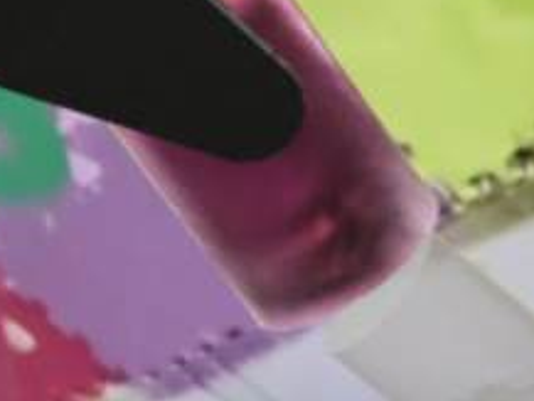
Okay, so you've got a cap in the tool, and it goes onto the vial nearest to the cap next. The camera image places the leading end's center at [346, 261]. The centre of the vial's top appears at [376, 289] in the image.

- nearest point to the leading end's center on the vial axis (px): [346, 264]

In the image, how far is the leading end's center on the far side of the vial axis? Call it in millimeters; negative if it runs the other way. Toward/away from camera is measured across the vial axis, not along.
0

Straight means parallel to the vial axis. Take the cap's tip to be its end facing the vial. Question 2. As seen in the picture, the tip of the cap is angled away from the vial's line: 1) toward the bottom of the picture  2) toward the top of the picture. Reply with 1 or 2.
1

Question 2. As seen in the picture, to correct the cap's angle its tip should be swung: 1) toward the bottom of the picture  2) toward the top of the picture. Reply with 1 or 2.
2
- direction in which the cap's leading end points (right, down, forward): [0.59, 0.77, 0.25]
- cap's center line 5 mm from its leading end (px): [310, 212]

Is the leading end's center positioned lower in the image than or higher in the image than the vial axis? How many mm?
0 mm

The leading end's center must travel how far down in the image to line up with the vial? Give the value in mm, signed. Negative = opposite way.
0

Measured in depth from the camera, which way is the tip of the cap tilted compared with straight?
Away from the camera

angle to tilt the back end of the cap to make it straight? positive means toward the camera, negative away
-5°
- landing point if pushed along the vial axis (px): [377, 286]
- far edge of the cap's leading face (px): [319, 237]
